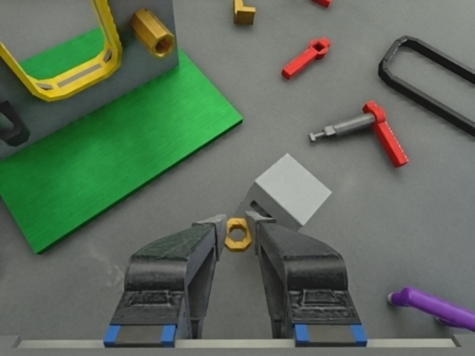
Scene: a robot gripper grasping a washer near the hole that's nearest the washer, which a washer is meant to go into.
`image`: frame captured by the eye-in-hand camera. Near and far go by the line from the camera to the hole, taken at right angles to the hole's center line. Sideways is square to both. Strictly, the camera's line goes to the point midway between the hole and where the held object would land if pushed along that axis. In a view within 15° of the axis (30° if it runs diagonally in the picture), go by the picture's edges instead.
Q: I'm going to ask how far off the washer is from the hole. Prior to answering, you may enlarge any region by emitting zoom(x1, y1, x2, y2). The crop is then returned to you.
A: zoom(200, 170, 300, 270)
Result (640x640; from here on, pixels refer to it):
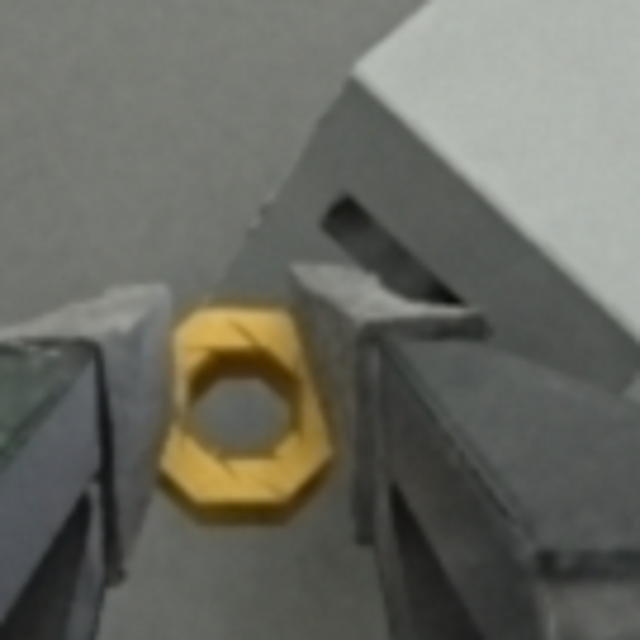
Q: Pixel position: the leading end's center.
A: [311, 348]
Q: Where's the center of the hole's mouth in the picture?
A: [402, 276]
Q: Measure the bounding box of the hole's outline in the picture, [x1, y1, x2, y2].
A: [316, 186, 494, 365]
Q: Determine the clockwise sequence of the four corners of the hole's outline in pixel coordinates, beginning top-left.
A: [342, 186], [494, 330], [463, 365], [316, 224]
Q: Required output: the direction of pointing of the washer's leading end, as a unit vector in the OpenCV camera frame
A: [0.70, -0.60, 0.39]
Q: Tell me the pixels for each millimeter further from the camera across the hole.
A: 6.1
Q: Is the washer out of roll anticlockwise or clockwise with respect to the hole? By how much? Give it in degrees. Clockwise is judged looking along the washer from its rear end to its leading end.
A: Anticlockwise, 12.3°
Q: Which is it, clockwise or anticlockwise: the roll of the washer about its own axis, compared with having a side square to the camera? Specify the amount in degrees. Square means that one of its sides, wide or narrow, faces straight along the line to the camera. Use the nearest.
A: Anticlockwise, 17.1°
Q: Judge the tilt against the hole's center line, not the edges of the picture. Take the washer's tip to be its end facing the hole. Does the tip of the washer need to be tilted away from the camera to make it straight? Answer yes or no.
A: yes
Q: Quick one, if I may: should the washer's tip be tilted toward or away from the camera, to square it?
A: Away
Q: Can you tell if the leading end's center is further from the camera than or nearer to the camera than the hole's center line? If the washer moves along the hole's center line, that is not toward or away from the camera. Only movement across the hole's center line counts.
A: Nearer
